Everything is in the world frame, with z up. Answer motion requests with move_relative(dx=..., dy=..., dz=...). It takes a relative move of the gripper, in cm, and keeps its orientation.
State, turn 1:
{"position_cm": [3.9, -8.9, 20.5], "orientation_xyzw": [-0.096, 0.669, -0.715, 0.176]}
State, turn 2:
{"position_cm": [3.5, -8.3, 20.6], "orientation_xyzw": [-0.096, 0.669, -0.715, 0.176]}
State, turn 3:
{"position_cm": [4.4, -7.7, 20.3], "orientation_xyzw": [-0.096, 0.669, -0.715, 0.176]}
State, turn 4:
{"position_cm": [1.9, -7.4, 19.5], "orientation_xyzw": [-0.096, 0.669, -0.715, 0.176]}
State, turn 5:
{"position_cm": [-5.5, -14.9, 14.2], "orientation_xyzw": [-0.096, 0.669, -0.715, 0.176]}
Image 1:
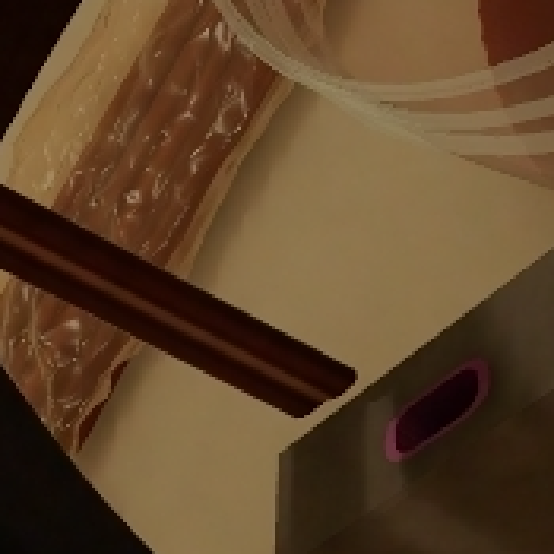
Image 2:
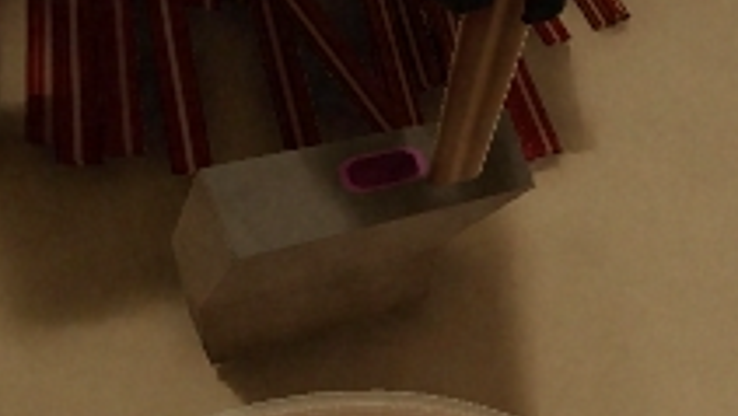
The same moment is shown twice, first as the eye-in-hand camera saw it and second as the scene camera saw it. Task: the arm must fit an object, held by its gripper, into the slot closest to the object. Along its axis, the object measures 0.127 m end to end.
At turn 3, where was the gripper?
[4.4, -7.7, 20.3]

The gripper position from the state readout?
[-5.5, -14.9, 14.2]

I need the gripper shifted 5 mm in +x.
move_relative(dx=0.5, dy=0.0, dz=0.0)
